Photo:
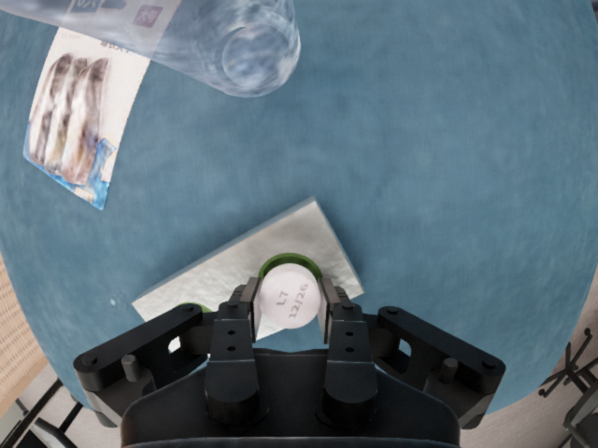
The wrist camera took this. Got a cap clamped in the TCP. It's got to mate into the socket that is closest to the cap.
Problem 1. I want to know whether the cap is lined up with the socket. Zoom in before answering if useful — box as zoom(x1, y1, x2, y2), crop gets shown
zoom(220, 220, 340, 340)
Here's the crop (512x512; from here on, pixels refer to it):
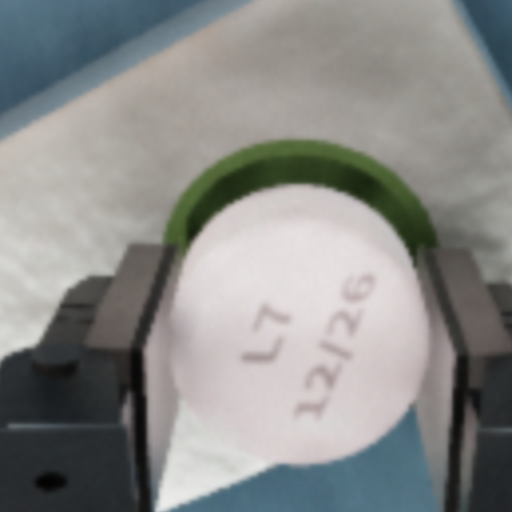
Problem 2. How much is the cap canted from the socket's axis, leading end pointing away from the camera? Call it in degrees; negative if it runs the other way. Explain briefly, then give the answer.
If it were straight, the cap would be seen about 30° from end-on
It's seen about 18° from end-on
Its back end leans 30 - 18 = 12° toward the camera, so its leading end points away from the camera
Final answer: 12
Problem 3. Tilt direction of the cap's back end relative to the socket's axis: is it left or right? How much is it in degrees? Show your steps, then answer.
Leading end at x=298, y=302
10 mm back along its center line: x=299, y=326
If it were straight, that would be at x=294, y=342
The difference has a component of 3.4 px right
At about 7.99 px/mm, that's 3.4 / 7.99 = 0.4 mm
Its back end leans asin(0.4 / 10) = 2° that way, so its leading end points left
Final answer: right, 2 deg
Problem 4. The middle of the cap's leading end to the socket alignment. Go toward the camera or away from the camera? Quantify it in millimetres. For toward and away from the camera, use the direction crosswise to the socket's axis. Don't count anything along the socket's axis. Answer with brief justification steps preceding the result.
Leading end at x=298, y=302, socket at x=300, y=269
Gap along the axis ≈ 8.5 mm
Pushed straight in, it lands at x=301, y=271
Its miss has a component of 2.2 px away from the camera
Scale that way ≈ 6.27 px/mm
Offset = 2.2 / 6.27 = 0.4 mm
Final answer: toward, 0.4 mm
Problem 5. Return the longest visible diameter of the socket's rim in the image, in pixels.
248 px
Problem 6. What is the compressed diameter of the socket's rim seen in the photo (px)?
217 px
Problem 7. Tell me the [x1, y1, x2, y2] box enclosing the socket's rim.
[177, 155, 423, 372]
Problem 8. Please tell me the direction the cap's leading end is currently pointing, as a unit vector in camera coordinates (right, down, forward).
[-0.05, -0.06, 1.00]
